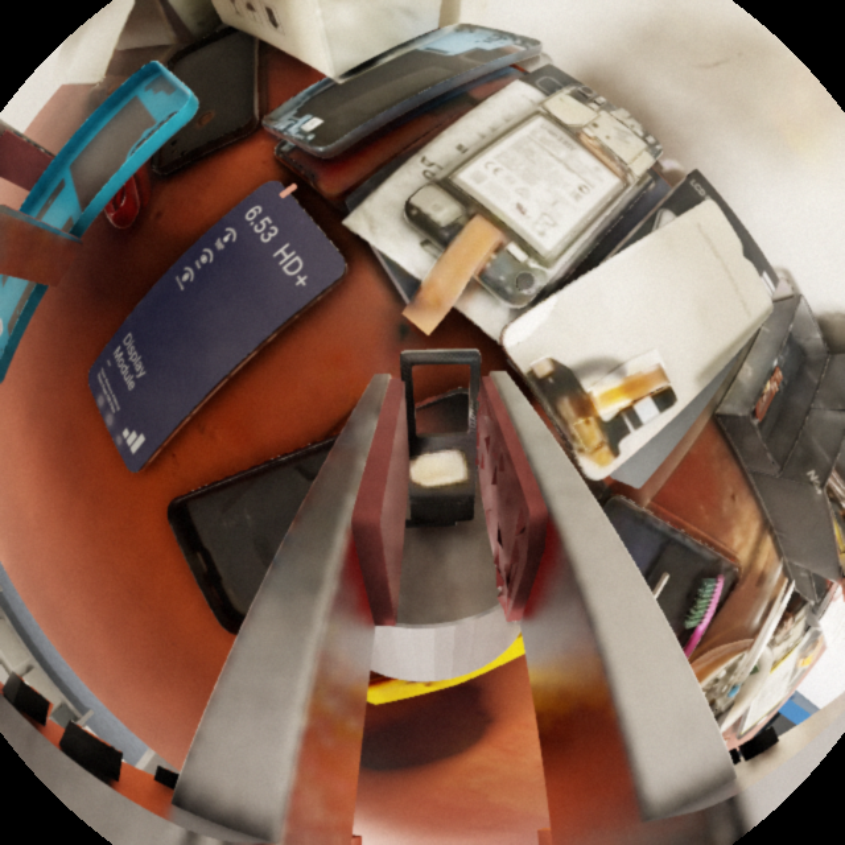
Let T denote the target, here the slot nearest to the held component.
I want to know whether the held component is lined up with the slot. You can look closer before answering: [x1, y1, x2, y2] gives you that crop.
[330, 310, 600, 580]
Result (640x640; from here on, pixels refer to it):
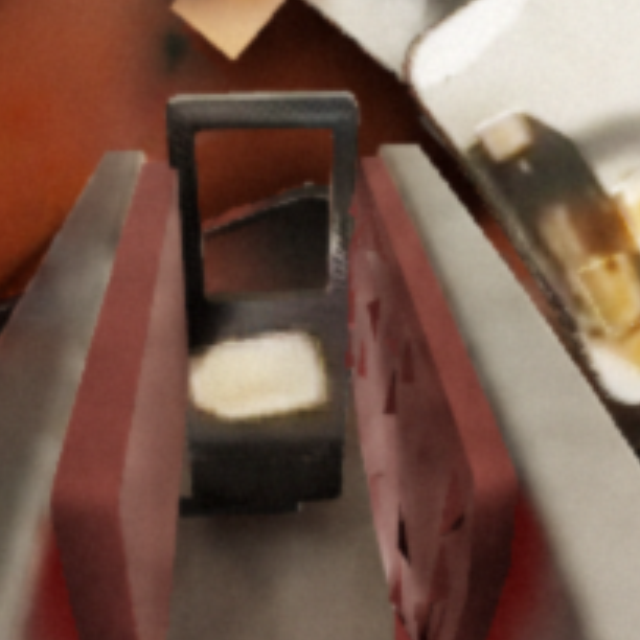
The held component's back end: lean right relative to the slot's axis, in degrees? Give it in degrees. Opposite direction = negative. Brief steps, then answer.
Leading end at (267, 501)
30 mm back along its center line: (261, 254)
If it were straight, that would be at (265, 245)
The difference has a component of 4.9 px left
At about 11.17 px/mm, that's 4.9 / 11.17 = 0.4 mm
Its back end leans asin(0.4 / 30) = 1° that way, so its leading end points right
So: -1
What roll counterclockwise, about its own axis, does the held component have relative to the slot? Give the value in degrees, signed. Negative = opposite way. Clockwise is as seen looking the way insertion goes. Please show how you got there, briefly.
Across its leading end, its midline runs from (192, 504) to (340, 498)
Matched to the slot, that would run from (192, 504) to (340, 497)
So it's rolled about 1° clockwise
So: -1
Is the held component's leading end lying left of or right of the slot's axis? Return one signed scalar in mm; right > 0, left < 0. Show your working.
Leading end at (267, 501), slot at (219, 505)
Gap along the axis ≈ 1.1 mm
Pushed straight in, it lands at (267, 509)
Its miss has a component of 47.6 px right
Scale that way ≈ 9.19 px/mm
Offset = 47.6 / 9.19 = 5.2 mm
So: 5.2
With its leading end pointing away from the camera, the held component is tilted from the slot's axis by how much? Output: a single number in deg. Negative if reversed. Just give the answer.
4
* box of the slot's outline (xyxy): [138, 494, 300, 517]
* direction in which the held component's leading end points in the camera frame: [0.05, 0.88, 0.47]
